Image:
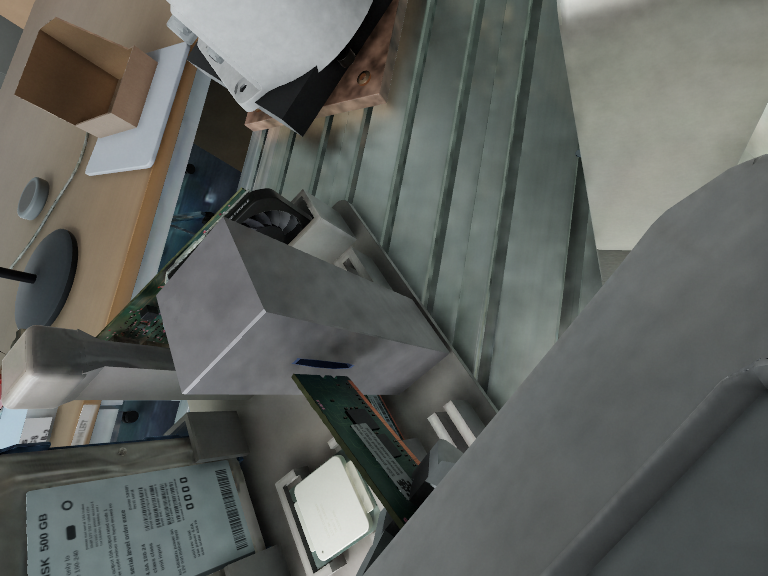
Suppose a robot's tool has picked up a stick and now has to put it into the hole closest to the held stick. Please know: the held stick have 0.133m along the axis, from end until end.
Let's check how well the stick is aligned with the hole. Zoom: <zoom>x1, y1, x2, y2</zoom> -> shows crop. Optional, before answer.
<zoom>230, 346, 460, 576</zoom>
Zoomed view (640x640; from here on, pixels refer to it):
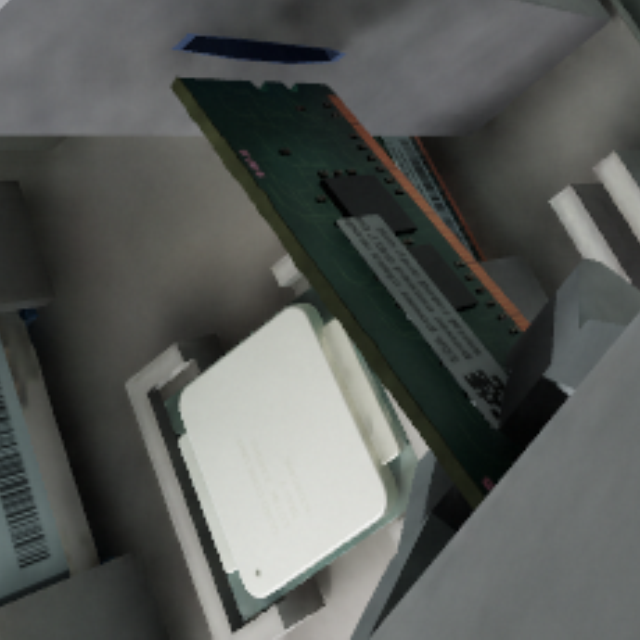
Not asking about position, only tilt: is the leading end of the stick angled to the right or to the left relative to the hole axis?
left
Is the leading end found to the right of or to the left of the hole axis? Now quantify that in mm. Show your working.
Leading end at (255, 84), hole at (266, 52)
Gap along the axis ≈ 4.0 mm
Pushed straight in, it lands at (243, 60)
Its miss has a component of 24.2 px to the left
Scale that way ≈ 7.39 px/mm
Offset = 24.2 / 7.39 = 3.3 mm
Final answer: 3.3 mm left
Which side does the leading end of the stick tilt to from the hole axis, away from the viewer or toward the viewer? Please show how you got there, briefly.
If it were straight, the stick would be seen about 66° from end-on
It's seen about 59° from end-on
Its rear end leans 66 - 59 = 7° toward the viewer, so its leading end points away from the viewer
Final answer: away
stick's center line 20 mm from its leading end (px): (339, 192)
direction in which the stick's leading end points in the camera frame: [-0.62, -0.55, 0.56]
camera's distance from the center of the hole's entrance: 15.7 cm
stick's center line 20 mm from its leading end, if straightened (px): (318, 215)
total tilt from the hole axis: 13°
